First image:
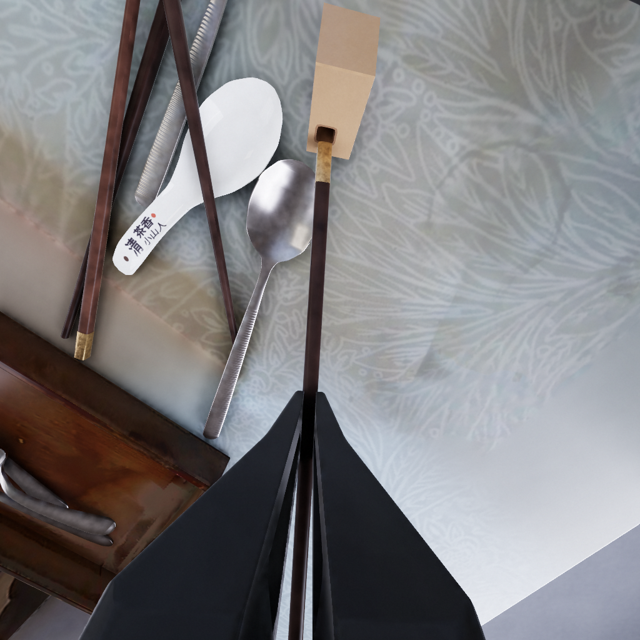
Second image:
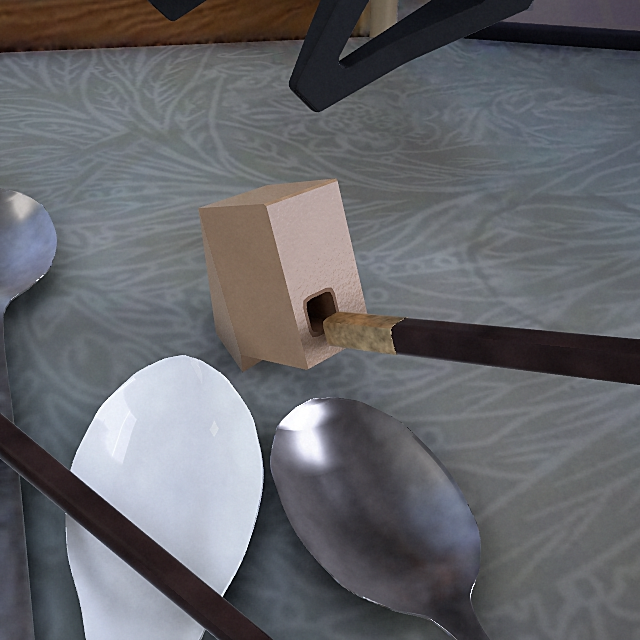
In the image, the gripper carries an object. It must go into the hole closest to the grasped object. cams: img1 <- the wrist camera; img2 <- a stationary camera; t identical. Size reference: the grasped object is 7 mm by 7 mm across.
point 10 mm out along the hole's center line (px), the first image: (323, 153)
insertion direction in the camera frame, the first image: [0.11, -0.98, 0.18]
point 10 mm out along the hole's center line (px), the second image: (350, 315)
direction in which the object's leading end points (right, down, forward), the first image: [0.05, -0.98, 0.18]
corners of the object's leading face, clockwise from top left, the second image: (318, 320), (338, 309), (345, 335), (325, 347)
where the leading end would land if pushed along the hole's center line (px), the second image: (327, 327)

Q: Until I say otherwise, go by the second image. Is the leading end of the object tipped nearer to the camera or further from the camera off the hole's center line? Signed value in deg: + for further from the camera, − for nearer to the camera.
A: -3

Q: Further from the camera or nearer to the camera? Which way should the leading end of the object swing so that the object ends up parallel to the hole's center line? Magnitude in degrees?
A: 3° further
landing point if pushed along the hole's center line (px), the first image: (324, 142)
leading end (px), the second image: (332, 328)

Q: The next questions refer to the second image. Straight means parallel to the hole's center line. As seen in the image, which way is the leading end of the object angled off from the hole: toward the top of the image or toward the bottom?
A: bottom

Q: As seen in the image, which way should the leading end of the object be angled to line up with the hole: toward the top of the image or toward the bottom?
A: top
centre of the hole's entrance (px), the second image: (322, 312)

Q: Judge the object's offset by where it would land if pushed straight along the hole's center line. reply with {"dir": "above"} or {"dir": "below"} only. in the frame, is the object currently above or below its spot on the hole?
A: {"dir": "below"}

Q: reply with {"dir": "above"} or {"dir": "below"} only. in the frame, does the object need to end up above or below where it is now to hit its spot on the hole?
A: {"dir": "above"}
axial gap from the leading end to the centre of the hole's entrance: 1.8 mm
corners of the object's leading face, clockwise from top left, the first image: (318, 139), (332, 141), (330, 152), (316, 150)
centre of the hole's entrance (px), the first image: (325, 135)

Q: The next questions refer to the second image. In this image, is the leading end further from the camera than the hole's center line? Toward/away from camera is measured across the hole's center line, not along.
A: yes
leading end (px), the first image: (324, 146)

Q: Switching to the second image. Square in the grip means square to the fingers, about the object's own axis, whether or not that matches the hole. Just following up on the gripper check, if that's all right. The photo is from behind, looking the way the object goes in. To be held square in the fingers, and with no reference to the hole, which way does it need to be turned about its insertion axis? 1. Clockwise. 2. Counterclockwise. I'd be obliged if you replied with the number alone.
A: 2

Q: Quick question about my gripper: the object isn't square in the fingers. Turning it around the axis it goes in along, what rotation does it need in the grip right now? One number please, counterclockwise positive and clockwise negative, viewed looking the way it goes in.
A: 6°
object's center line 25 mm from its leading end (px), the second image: (413, 337)

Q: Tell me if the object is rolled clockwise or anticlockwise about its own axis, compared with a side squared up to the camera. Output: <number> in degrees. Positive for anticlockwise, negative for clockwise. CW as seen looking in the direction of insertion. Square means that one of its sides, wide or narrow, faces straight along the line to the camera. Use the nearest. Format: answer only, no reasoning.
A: 28

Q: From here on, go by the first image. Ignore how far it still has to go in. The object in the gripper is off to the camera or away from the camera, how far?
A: Away from the camera, 4.2 mm.

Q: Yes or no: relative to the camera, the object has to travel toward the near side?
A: Yes

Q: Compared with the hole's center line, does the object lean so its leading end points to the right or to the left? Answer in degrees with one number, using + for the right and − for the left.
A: -3

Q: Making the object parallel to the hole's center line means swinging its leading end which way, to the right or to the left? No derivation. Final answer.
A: right
